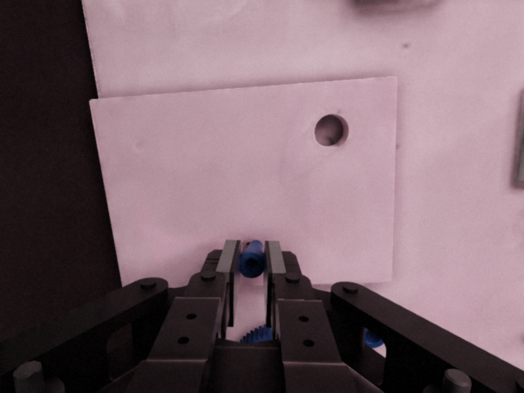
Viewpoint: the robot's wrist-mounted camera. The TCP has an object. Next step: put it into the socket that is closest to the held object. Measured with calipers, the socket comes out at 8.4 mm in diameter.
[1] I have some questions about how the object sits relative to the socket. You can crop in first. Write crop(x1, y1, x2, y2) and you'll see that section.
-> crop(200, 200, 300, 300)
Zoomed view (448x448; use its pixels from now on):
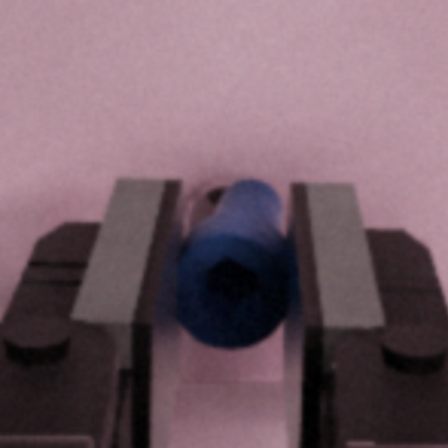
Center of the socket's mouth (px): [225, 221]
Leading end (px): [251, 209]
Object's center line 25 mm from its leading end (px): [230, 287]
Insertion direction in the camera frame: [0.07, -0.23, 0.97]
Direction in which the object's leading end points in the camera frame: [0.06, -0.16, 0.98]
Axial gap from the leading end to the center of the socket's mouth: 1.2 mm
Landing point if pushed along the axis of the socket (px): [251, 205]
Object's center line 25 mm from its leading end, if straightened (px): [229, 303]
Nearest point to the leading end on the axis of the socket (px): [224, 225]
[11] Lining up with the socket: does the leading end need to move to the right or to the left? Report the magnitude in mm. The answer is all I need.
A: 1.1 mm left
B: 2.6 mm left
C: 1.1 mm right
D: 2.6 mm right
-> B
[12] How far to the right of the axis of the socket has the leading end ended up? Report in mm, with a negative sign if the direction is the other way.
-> 2.6
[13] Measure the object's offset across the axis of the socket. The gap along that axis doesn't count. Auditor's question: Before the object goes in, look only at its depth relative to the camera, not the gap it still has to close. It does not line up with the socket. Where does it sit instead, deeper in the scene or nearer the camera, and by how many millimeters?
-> Nearer the camera, 2.8 mm
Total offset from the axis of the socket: 3.8 mm
